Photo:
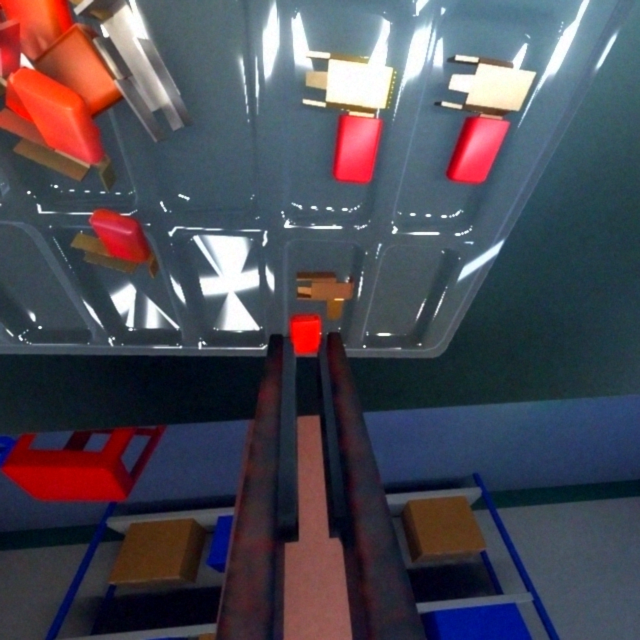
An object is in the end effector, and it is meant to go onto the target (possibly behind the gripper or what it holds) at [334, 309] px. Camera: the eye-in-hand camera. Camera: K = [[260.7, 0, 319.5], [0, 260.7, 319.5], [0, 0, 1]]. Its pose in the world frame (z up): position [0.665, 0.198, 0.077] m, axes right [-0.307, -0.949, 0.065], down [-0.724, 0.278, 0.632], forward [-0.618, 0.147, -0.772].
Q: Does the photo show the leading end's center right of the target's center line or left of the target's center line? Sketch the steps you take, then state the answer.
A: Leading end at (305, 330), target at (334, 309)
Gap along the axis ≈ 5.1 mm
Pushed straight on, it lands at (305, 319)
Its miss has a component of 30.1 px left
Scale that way ≈ 3.34 px/mm
Offset = 30.1 / 3.34 = 9.0 mm
Answer: Left
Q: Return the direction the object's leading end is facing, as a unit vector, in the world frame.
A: [-0.11, 0.05, -0.99]
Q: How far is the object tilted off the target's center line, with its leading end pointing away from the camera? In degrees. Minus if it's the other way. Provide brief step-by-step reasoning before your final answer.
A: If it were straight, the object would be seen about 41° from end-on
It's seen about 34° from end-on
Its rear end leans 41 - 34 = 7° toward the camera, so its leading end points away from the camera
Answer: 7
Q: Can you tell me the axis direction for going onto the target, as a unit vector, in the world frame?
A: [0.00, 0.00, -1.00]
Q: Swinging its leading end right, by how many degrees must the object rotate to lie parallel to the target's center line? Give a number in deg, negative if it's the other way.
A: 1
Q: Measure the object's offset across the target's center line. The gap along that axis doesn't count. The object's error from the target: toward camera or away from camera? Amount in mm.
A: Away from camera, 2.6 mm.
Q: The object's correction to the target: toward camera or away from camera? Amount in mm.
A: Toward camera, 2.6 mm.
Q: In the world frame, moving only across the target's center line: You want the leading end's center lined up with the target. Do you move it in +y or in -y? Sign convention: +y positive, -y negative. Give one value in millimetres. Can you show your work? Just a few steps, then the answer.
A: Move right ≈ 9.0 mm, along [-0.23, -0.97, 0.00]
Move away from the camera ≈ -2.6 mm, along [-0.97, 0.23, 0.00]
y: 9.0 × -0.97 + -2.6 × 0.23 = -9.3 mm
Answer: -9.3
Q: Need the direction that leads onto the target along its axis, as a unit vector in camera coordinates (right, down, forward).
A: [-0.07, -0.63, 0.77]
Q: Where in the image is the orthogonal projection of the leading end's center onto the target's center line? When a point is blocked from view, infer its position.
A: (336, 320)
